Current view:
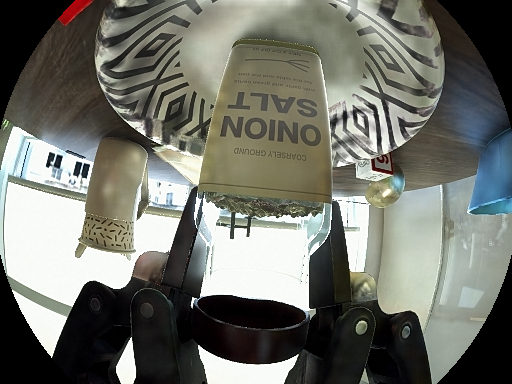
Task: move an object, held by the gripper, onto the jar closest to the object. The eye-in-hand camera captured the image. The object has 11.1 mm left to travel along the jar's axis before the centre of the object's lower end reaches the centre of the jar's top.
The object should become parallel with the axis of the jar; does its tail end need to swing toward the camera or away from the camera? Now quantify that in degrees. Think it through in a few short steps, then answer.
Leading end at [251, 308]
10 mm back along its center line: [248, 330]
If it were straight, that would be at [249, 329]
The difference has a component of 2.2 px toward the camera
At about 1.28 px/mm, that's 2.2 / 1.28 = 1.7 mm
Its tail end leans asin(1.7 / 10) = 10° that way, so its leading end points away from the camera
So: 10° away
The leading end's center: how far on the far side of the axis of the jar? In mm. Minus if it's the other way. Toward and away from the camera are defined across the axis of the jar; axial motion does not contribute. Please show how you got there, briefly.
Leading end at [251, 308], jar at [255, 280]
Gap along the axis ≈ 11.1 mm
Pushed straight on, it lands at [254, 282]
Its miss has a component of 2.3 px toward the camera
Scale that way ≈ 0.78 px/mm
Offset = 2.3 / 0.78 = 2.9 mm
So: -2.9
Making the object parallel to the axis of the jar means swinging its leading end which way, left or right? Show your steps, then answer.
Leading end at [251, 308]
10 mm back along its center line: [248, 330]
If it were straight, that would be at [249, 329]
The difference has a component of 0.9 px left
At about 2.58 px/mm, that's 0.9 / 2.58 = 0.3 mm
Its tail end leans asin(0.3 / 10) = 2° that way, so its leading end points right
So: left
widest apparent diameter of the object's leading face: 118 px
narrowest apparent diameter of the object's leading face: 33 px
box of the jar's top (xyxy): [204, 267, 306, 299]
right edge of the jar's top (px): [305, 282]
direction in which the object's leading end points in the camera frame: [0.13, -0.93, 0.34]
